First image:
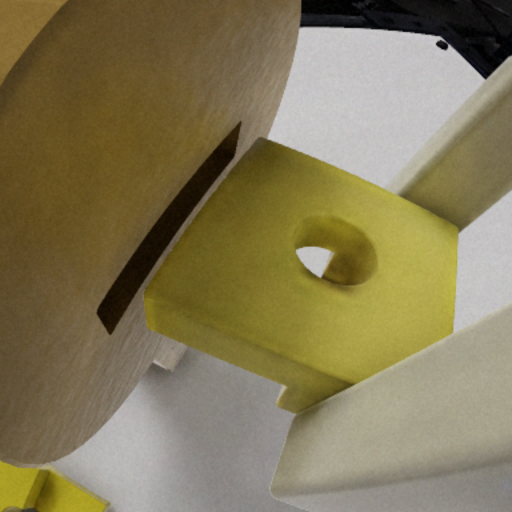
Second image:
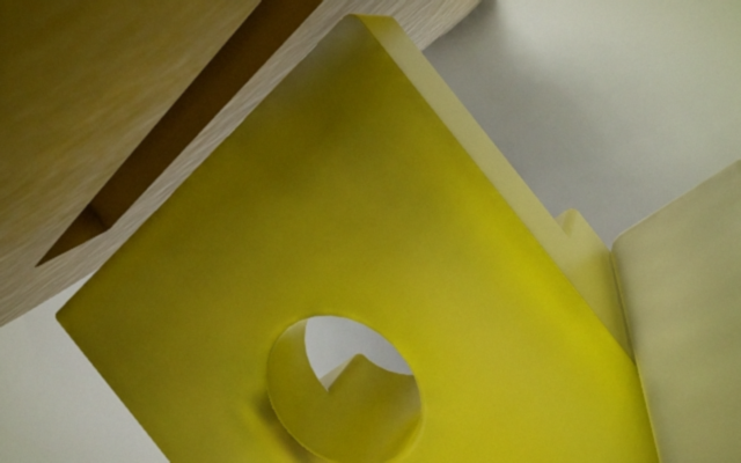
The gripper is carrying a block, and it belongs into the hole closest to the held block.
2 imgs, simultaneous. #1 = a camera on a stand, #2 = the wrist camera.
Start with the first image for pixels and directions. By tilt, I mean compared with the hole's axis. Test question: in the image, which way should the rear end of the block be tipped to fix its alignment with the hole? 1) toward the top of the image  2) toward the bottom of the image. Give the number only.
2
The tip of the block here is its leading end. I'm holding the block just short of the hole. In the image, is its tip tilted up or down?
Down
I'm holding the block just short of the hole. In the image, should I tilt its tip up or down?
Up
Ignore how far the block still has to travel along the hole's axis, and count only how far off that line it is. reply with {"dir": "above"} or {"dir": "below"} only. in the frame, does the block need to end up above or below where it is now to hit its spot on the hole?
{"dir": "below"}
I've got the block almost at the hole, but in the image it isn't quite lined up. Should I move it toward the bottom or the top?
bottom
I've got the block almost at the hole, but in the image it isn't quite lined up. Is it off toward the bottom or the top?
top
